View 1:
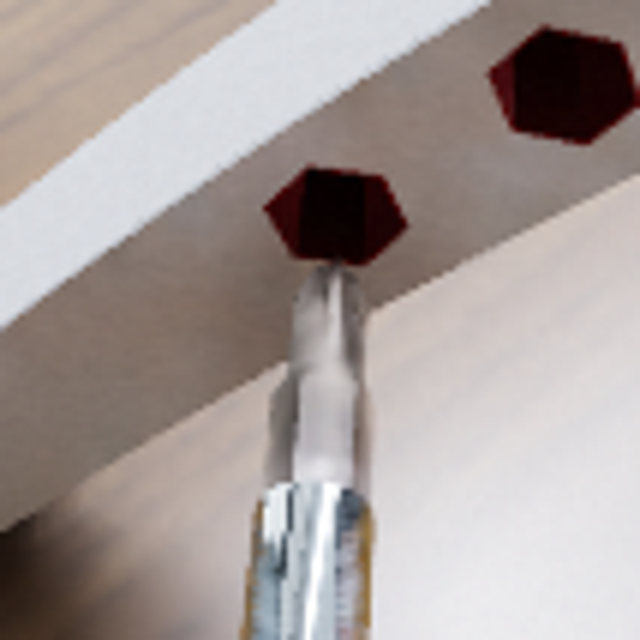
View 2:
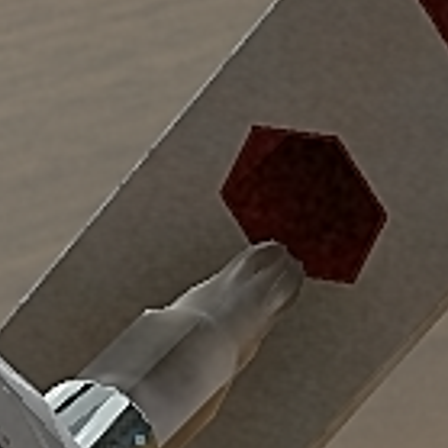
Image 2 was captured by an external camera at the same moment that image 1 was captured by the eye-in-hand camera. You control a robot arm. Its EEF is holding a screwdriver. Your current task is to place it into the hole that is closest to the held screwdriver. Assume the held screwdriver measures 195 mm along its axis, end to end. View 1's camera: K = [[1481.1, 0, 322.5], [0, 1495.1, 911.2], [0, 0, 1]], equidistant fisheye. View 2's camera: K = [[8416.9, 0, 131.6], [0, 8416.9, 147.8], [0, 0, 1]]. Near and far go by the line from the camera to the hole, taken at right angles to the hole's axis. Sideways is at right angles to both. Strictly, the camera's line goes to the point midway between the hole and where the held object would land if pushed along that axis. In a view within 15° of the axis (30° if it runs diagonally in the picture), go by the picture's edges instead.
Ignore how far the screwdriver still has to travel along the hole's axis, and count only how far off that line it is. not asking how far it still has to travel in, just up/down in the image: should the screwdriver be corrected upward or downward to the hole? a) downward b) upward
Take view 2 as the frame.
b

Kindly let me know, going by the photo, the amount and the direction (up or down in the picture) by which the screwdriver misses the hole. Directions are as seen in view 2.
Down, 1.7 mm

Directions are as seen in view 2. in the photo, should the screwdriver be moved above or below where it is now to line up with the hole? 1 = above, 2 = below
1
